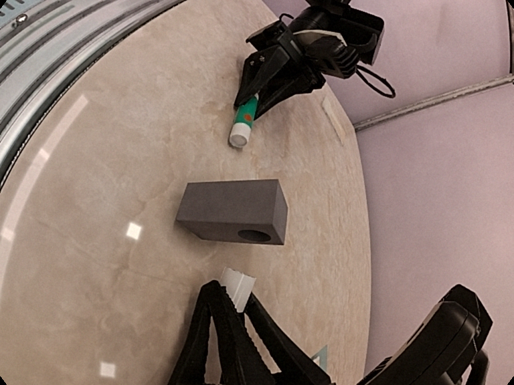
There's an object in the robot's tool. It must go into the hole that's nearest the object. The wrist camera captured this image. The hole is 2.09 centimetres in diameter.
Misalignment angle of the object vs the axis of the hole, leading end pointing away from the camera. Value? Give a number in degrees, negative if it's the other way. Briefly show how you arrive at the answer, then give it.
If it were straight, the object would be seen about 81° from end-on
It's seen about 92° from end-on
Its back end leans 92 - 81 = 11° away from the camera, so its leading end points toward the camera
=> -11
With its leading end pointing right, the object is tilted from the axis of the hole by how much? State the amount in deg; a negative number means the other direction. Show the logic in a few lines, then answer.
Leading end at (240, 272)
10 mm back along its center line: (234, 288)
If it were straight, that would be at (237, 289)
The difference has a component of 3.2 px left
At about 1.74 px/mm, that's 3.2 / 1.74 = 1.8 mm
Its back end leans asin(1.8 / 10) = 10° that way, so its leading end points right
=> 10
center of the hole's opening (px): (254, 236)
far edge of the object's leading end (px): (241, 272)
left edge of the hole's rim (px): (237, 233)
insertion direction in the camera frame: [0.15, -0.85, 0.50]
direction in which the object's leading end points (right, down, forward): [0.34, -0.88, 0.34]
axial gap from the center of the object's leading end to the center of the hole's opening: 23.5 mm
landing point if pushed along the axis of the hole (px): (247, 235)
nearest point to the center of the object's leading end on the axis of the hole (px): (247, 273)
